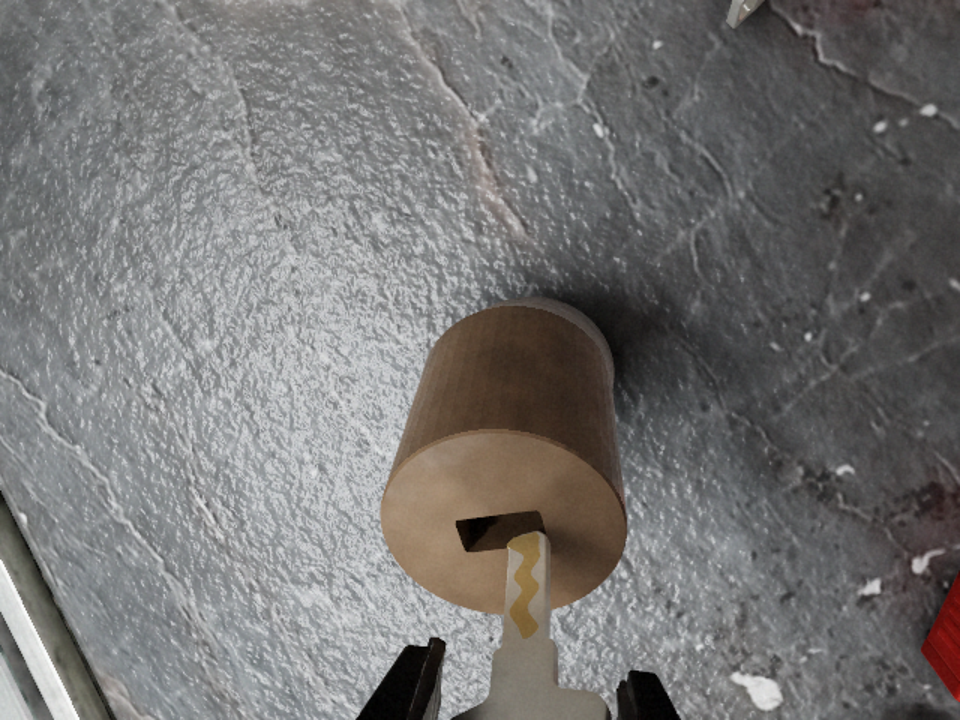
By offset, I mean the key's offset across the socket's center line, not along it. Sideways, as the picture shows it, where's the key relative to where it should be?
Too far right
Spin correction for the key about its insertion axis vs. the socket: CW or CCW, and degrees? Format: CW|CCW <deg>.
CW 10
